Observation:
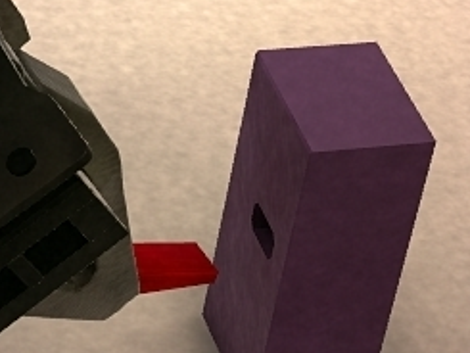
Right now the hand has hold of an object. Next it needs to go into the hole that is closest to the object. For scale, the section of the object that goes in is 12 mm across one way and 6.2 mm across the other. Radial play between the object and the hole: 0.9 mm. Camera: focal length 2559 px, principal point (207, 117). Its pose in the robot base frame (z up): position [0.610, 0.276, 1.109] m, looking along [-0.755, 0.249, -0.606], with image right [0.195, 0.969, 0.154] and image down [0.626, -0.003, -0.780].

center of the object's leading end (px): (207, 262)
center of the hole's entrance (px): (262, 231)
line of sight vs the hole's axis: 69°
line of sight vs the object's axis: 55°
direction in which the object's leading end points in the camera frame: [0.82, -0.03, 0.58]
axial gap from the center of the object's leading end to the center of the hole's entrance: 12 mm
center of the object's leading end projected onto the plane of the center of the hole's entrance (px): (258, 257)
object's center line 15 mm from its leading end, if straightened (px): (144, 269)

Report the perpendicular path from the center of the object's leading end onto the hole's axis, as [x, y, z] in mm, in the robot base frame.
[-0.8, -0.1, 7.3]

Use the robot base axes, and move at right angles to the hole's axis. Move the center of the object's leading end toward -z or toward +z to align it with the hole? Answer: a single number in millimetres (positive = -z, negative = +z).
-7

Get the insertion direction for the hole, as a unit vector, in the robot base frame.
[-0.12, 0.99, 0.00]

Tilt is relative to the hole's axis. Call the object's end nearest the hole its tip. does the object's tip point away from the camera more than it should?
yes

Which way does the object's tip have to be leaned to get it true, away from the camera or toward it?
Toward

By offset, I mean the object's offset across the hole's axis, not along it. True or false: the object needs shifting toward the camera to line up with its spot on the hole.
True

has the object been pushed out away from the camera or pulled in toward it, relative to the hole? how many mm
pushed out away from the camera, 4 mm
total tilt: 16°
